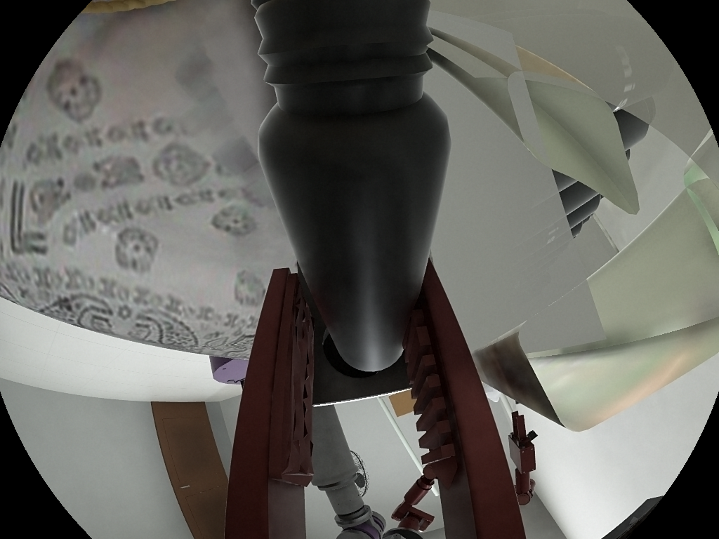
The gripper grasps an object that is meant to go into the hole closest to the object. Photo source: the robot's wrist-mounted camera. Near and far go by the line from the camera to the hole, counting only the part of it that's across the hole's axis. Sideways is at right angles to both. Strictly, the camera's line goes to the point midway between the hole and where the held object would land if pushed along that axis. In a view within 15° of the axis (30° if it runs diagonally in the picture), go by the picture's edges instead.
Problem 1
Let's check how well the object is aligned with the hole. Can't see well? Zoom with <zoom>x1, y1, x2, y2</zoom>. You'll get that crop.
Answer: <zoom>200, 100, 580, 480</zoom>
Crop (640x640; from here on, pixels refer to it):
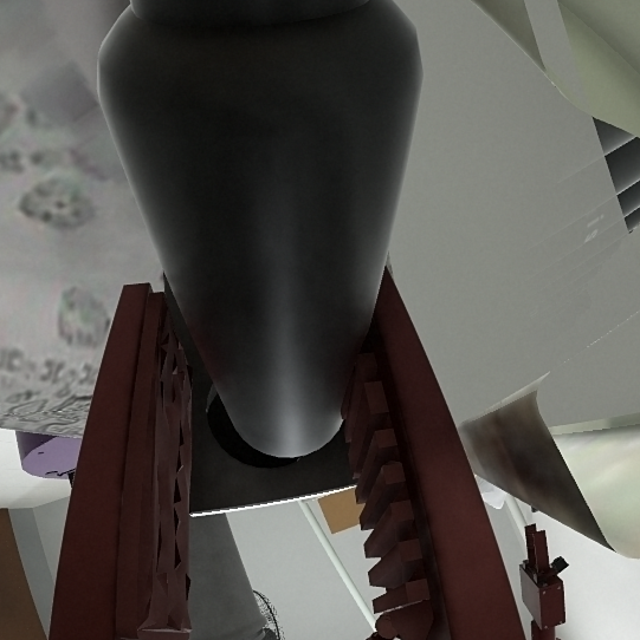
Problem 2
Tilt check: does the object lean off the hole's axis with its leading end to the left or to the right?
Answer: right
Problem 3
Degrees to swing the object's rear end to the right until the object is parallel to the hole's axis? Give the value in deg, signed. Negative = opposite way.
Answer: +12
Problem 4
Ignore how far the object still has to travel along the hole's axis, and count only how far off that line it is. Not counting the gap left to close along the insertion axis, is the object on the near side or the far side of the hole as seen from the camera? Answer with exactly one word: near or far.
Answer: far
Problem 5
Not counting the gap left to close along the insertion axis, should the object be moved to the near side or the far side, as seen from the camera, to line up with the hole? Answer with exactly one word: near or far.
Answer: near
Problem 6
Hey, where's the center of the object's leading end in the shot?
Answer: x=287, y=402
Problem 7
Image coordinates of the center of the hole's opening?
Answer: x=267, y=409
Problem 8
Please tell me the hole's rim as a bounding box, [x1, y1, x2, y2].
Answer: [206, 354, 325, 468]
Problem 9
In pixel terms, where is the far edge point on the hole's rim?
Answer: x=295, y=362
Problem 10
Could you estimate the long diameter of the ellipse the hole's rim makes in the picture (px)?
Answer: 119 px
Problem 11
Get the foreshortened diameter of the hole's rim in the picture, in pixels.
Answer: 112 px
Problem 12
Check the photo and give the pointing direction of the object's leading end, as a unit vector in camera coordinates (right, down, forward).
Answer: [0.06, 0.57, 0.82]
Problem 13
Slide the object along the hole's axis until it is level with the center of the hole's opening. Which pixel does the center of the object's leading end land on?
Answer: x=284, y=408
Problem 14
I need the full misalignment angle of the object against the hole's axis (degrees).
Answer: 12°
